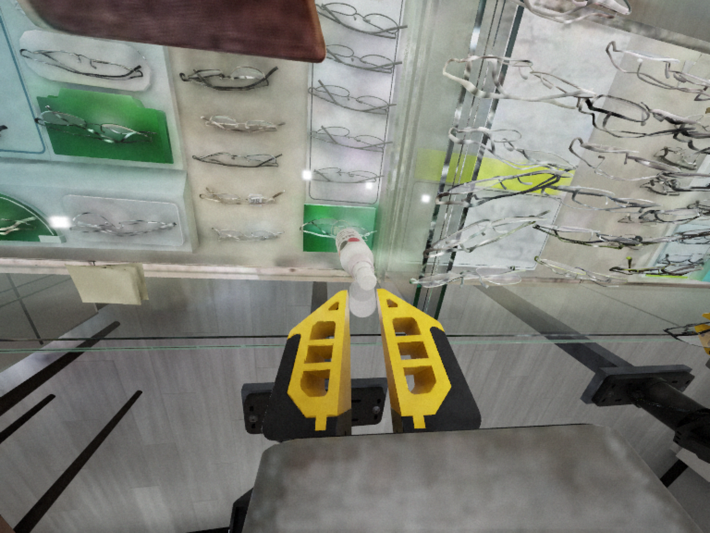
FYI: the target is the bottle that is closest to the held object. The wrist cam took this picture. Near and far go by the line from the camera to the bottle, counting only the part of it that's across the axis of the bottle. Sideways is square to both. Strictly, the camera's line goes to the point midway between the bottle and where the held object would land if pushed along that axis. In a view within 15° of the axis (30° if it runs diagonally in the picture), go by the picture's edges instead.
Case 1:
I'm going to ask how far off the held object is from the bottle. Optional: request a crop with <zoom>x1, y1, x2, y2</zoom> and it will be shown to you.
<zoom>320, 230, 420, 330</zoom>
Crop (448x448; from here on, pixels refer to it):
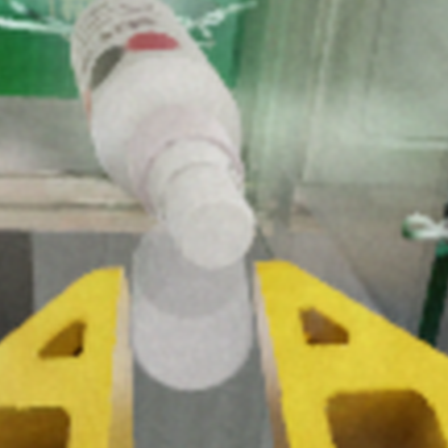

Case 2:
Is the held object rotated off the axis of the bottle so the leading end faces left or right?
right

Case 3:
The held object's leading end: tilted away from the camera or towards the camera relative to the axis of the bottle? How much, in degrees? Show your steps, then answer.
If it were straight, the held object would be seen about 29° from end-on
It's seen about 20° from end-on
Its tail end leans 29 - 20 = 9° towards the camera, so its leading end points away from the camera
Answer: away, 9°

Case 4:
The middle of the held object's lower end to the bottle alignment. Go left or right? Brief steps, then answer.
Leading end at [188, 267], bottle at [216, 234]
Gap along the axis ≈ 5.7 mm
Pushed straight on, it lands at [182, 250]
Its miss has a component of 37.2 px left
Scale that way ≈ 6.53 px/mm
Offset = 37.2 / 6.53 = 5.7 mm
Answer: right
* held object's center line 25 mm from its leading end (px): [190, 337]
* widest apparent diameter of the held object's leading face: 111 px
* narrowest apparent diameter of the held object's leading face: 104 px
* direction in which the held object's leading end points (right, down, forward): [0.02, -0.25, 0.97]
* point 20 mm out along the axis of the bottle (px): [244, 298]
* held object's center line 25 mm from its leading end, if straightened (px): [221, 359]
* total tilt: 11°
